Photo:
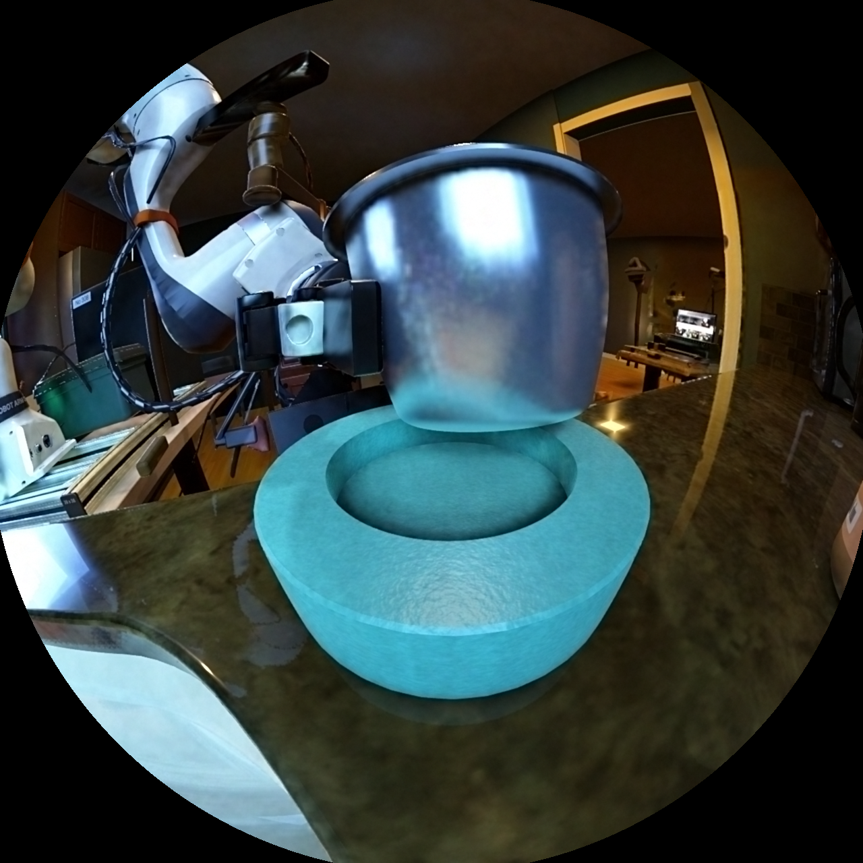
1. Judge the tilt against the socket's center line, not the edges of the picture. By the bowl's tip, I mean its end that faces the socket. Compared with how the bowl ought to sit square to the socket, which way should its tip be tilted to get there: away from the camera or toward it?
Away from the camera
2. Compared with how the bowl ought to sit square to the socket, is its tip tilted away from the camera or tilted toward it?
Toward it
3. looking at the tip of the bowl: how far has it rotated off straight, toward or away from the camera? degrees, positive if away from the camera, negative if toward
-9°
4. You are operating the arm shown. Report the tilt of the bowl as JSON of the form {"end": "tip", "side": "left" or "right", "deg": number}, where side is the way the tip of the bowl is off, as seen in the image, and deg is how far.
{"end": "tip", "side": "right", "deg": 5}
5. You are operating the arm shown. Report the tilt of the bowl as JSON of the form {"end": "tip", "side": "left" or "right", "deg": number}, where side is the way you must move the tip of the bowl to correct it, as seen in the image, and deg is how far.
{"end": "tip", "side": "left", "deg": 5}
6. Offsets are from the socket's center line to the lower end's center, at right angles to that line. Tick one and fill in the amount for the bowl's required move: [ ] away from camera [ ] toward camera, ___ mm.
Toward camera, 17.7 mm
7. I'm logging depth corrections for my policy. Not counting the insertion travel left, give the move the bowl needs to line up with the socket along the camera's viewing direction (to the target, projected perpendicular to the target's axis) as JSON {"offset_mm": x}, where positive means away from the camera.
{"offset_mm": -17.7}
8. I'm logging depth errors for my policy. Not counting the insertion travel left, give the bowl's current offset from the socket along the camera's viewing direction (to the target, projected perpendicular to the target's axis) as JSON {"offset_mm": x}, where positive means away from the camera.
{"offset_mm": 17.7}
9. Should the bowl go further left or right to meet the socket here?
left
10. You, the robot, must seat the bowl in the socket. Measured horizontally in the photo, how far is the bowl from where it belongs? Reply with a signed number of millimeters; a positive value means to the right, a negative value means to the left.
+12.6 mm
